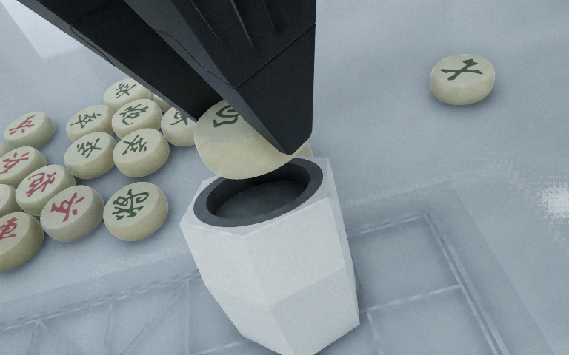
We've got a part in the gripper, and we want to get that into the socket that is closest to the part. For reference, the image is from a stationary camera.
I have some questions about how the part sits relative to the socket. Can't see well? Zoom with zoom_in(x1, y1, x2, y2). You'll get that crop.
zoom_in(200, 70, 410, 280)
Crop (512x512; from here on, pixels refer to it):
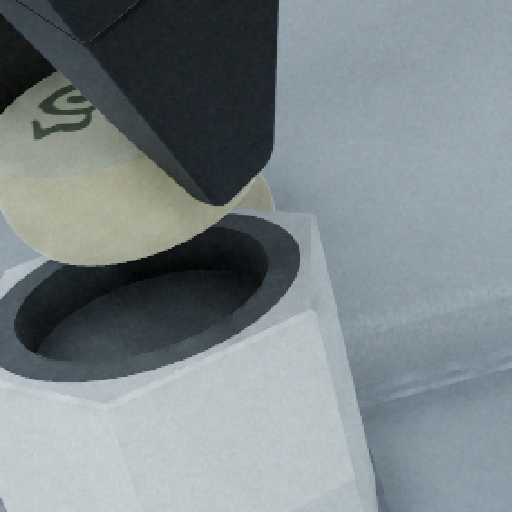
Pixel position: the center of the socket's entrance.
(140, 287)
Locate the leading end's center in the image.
(141, 186)
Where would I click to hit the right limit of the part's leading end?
(261, 139)
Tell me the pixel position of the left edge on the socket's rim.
(14, 326)
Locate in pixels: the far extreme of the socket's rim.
(126, 237)
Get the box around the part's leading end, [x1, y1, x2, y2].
[21, 115, 265, 269]
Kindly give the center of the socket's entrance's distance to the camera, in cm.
15.3 cm
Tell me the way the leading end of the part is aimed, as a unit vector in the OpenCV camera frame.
[0.29, 0.76, 0.58]
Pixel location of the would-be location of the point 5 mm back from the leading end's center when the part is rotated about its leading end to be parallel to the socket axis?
(131, 152)
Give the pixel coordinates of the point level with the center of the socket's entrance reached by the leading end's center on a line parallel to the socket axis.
(172, 288)
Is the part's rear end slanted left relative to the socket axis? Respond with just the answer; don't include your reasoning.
yes
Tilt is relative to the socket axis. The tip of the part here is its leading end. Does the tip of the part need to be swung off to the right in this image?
No.
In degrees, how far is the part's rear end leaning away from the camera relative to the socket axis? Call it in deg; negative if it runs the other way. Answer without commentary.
-9
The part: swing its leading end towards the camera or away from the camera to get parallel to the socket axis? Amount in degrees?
9° towards
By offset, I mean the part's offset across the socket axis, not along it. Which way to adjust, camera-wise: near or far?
Far.
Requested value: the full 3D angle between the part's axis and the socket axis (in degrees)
10
